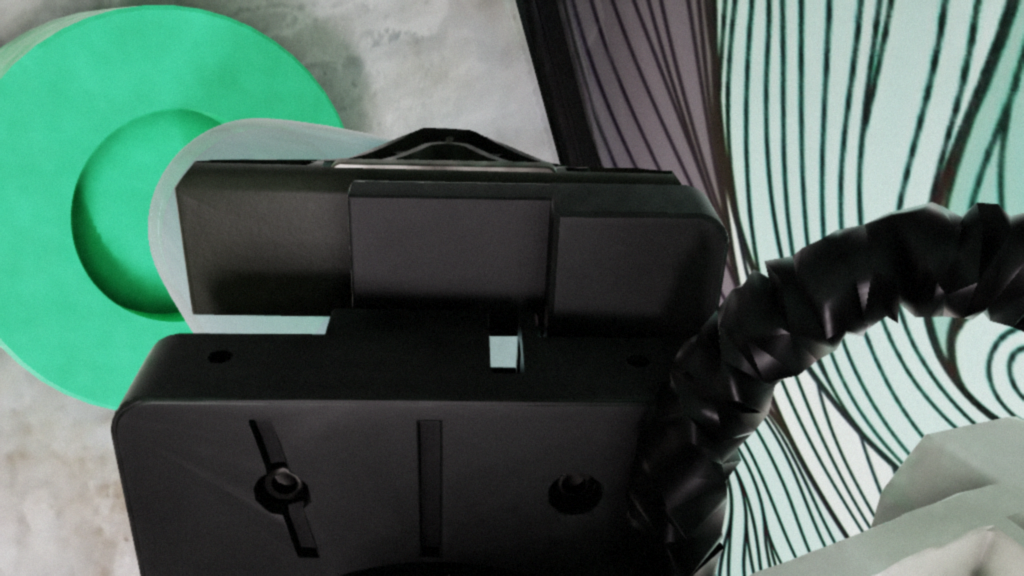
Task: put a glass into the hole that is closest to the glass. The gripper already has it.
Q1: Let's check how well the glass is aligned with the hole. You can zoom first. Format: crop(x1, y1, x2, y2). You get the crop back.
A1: crop(0, 0, 530, 530)
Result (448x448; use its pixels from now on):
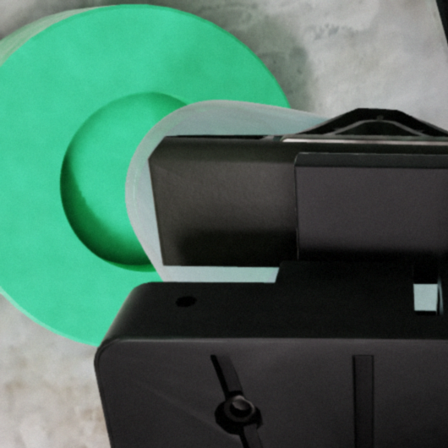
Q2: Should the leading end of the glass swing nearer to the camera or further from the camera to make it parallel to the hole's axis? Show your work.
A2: If it were straight, the glass would be seen about 26° from end-on
It's seen about 32° from end-on
Its tail end leans 32 - 26 = 6° further from the camera, so its leading end points nearer to the camera
So: Further
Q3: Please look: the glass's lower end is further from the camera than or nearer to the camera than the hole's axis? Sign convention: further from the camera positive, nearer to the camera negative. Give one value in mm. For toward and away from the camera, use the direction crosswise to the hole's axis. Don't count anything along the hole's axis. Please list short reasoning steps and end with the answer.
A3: Leading end at [208, 183], hole at [156, 183]
Gap along the axis ≈ 20.4 mm
Pushed straight in, it lands at [182, 175]
Its miss has a component of 23.0 px further from the camera
Scale that way ≈ 2.81 px/mm
Offset = 23.0 / 2.81 = 8.2 mm
So: +8.2
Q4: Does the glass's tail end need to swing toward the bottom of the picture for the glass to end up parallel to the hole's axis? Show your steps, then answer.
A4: Leading end at [208, 183]
10 mm back along its center line: [222, 192]
If it were straight, that would be at [222, 187]
The difference has a component of 4.8 px toward the bottom of the picture
At about 3.12 px/mm, that's 4.8 / 3.12 = 1.5 mm
Its tail end leans asin(1.5 / 10) = 9° that way, so its leading end points toward the top of the picture
So: No
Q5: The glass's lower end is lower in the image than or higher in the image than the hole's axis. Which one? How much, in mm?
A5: Higher, 5.4 mm
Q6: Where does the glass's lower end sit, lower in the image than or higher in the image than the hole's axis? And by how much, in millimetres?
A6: Higher, 5.4 mm
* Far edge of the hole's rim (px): [234, 208]
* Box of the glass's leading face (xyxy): [123, 99, 283, 262]
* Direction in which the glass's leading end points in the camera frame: [-0.65, -0.35, 0.67]
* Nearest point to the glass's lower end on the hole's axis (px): [180, 192]
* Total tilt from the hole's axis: 10°
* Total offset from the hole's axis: 9.8 mm
